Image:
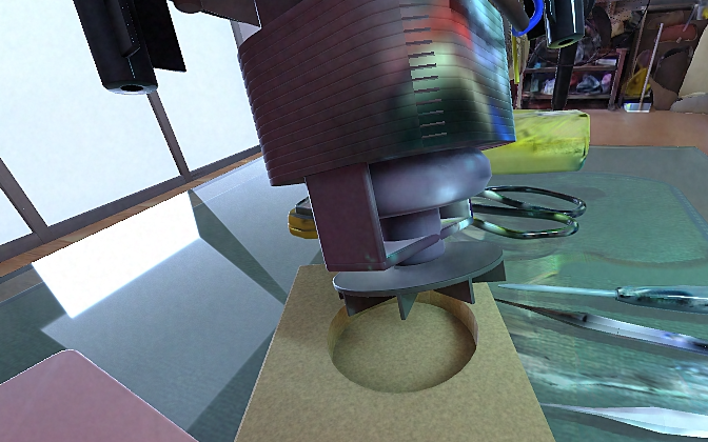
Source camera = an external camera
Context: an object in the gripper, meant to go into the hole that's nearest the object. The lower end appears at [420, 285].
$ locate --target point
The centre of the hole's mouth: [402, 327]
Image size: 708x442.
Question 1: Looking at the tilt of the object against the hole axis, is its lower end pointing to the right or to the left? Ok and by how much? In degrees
Right, 6.6°
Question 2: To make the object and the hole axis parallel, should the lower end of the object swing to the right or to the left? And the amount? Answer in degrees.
Left, 6.6°
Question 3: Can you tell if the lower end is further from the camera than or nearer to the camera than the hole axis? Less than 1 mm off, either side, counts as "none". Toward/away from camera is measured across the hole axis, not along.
Nearer
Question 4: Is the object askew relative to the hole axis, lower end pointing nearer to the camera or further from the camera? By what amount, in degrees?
Nearer, 20.5°
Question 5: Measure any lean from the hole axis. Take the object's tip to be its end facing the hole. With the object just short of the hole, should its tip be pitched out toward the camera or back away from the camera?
Back away from the camera
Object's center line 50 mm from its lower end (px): [397, 157]
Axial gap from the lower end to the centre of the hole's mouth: 0.0258 m
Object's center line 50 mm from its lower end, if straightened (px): [414, 161]
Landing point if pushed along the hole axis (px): [423, 332]
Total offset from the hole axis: 0.0099 m
